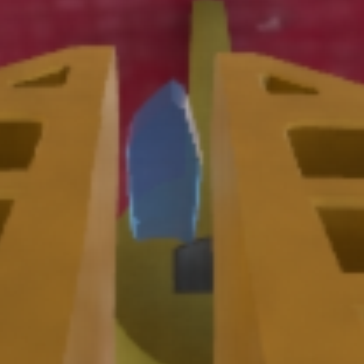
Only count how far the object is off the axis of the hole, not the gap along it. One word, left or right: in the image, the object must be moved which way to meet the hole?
right

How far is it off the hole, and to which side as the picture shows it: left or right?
8.4 mm to the left

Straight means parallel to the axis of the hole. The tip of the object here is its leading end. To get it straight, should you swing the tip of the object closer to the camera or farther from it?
closer

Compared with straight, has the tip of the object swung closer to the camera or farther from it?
farther
